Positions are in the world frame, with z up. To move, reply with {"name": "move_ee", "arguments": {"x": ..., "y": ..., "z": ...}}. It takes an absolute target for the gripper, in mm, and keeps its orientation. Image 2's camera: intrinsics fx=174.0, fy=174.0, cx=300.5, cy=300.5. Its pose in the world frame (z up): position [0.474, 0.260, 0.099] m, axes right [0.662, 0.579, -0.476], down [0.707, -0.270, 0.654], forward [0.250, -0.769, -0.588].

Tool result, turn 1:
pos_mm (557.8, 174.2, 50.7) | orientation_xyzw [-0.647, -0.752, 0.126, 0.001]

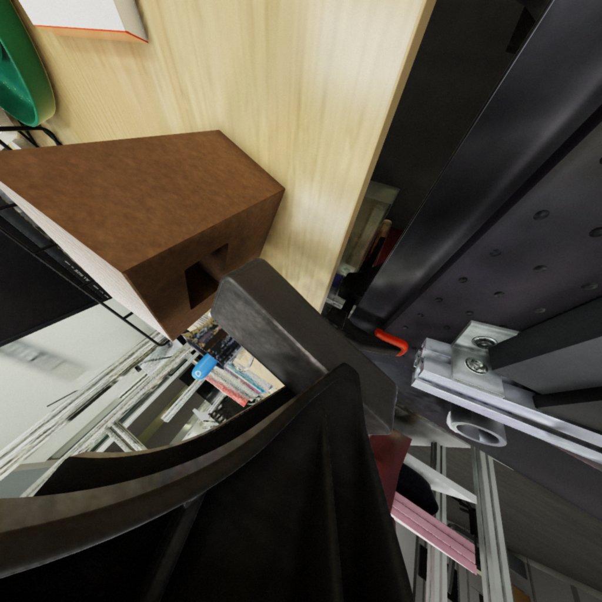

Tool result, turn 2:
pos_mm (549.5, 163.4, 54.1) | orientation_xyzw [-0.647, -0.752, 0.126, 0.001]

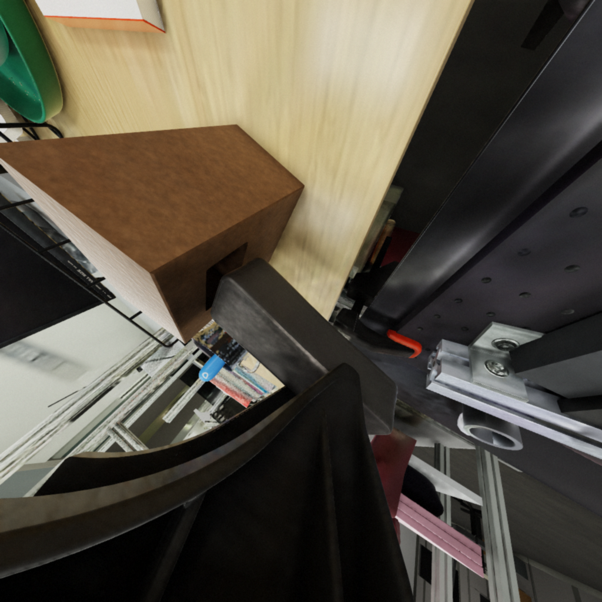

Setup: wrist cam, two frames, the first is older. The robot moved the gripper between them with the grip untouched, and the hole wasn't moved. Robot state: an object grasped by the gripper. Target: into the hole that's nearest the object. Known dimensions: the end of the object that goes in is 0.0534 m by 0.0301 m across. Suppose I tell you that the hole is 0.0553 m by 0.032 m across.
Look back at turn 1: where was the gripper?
(557.8, 174.2, 50.7)
